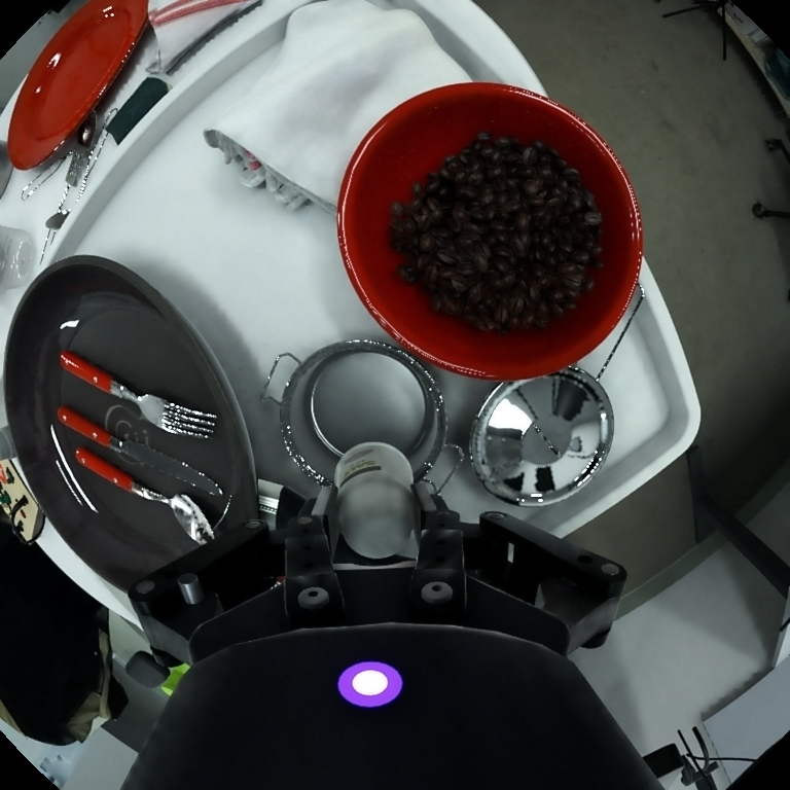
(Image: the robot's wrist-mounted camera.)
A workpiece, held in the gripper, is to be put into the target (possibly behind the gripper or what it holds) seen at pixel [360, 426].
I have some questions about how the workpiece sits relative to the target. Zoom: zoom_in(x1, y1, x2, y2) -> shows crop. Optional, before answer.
zoom_in(180, 210, 540, 570)
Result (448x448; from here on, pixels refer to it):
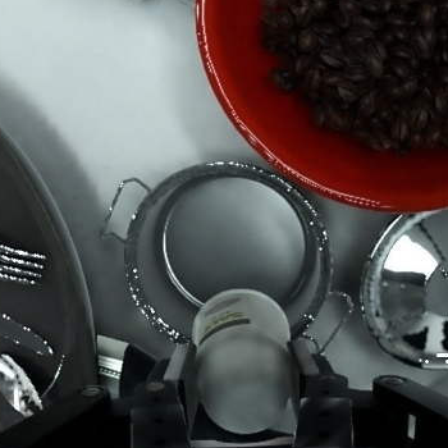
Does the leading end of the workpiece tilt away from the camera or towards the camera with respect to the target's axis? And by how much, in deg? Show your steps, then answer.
Leading end at [241, 335]
50 mm back along its center line: [244, 378]
If it were straight, that would be at [226, 397]
The difference has a component of 22.0 px towards the camera
At about 2.14 px/mm, that's 22.0 / 2.14 = 10.3 mm
Its rear end leans asin(10.3 / 50) = 12° that way, so its leading end points away from the camera
Final answer: 12° away
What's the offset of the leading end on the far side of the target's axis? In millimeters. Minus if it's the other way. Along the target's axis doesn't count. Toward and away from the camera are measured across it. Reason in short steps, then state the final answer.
Leading end at [241, 335], target at [224, 269]
Gap along the axis ≈ 6.6 mm
Pushed straight in, it lands at [242, 328]
Its miss has a component of 51.4 px away from the camera
Scale that way ≈ 1.9 px/mm
Offset = 51.4 / 1.9 = 27.1 mm
Final answer: 27.1
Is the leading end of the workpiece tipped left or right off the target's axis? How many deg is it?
5° left
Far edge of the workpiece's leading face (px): [227, 377]
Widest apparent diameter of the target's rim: 204 px
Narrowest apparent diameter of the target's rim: 189 px
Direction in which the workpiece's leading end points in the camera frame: [-0.08, -0.09, 0.99]
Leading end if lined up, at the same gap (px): [222, 274]
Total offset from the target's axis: 31.9 mm
